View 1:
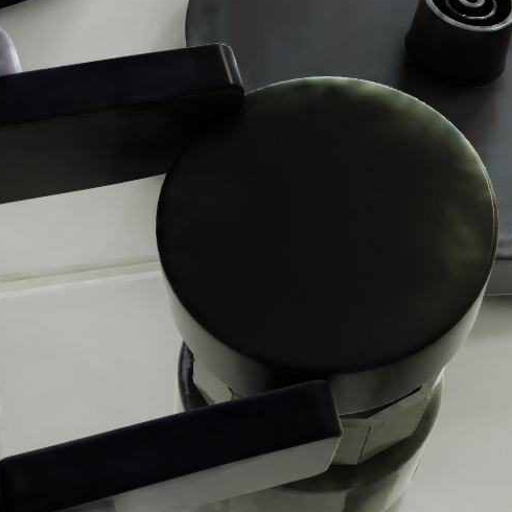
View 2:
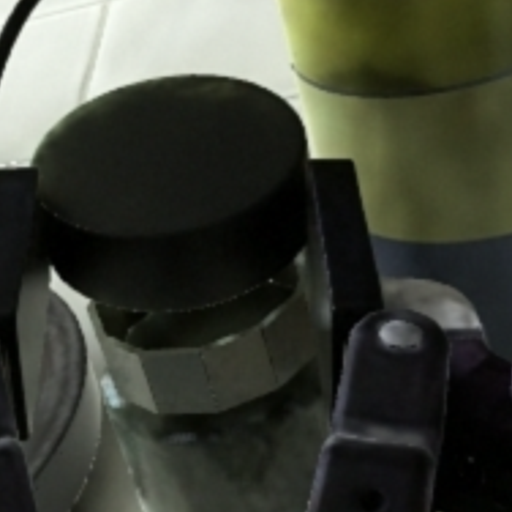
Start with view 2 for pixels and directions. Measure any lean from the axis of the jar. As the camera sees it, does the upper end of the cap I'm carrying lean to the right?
Yes
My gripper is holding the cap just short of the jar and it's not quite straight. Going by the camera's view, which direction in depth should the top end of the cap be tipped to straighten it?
Away from the camera
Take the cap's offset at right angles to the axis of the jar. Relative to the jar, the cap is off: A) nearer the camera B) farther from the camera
A
